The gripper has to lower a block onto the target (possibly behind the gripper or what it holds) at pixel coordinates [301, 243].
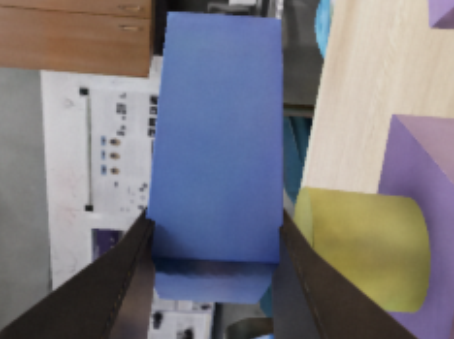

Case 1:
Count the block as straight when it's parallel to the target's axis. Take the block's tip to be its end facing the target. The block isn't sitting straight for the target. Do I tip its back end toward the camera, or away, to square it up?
Toward
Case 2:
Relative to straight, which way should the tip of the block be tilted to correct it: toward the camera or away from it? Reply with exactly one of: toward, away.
away
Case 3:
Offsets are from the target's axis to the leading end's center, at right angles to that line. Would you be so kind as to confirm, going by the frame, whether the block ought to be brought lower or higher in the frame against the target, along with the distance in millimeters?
Lower, 23.5 mm
